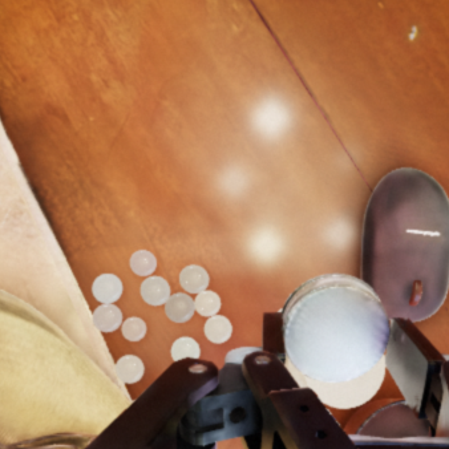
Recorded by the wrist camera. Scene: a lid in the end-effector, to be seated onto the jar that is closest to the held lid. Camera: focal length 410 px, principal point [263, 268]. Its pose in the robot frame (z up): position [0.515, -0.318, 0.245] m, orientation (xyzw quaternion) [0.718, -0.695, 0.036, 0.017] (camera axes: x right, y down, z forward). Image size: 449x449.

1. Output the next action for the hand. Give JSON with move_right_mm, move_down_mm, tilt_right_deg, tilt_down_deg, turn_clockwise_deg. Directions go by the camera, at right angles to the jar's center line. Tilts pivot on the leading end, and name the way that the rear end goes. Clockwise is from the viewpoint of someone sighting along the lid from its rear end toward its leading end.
{"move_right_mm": 9.3, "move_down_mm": 20.5, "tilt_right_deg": 3, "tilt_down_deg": -19, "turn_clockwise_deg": 0}
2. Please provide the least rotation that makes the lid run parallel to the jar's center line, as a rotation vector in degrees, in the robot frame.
[3, 19, 0]
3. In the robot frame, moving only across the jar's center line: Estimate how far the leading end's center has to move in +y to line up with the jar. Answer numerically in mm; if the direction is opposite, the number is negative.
-9.9
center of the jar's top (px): [344, 365]
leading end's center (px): [331, 323]
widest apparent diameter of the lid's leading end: 106 px
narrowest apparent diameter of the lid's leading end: 95 px
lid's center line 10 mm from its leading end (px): [336, 334]
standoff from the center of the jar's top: 13.6 mm
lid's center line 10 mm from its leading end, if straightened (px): [337, 326]
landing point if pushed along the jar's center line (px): [324, 320]
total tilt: 20 degrees
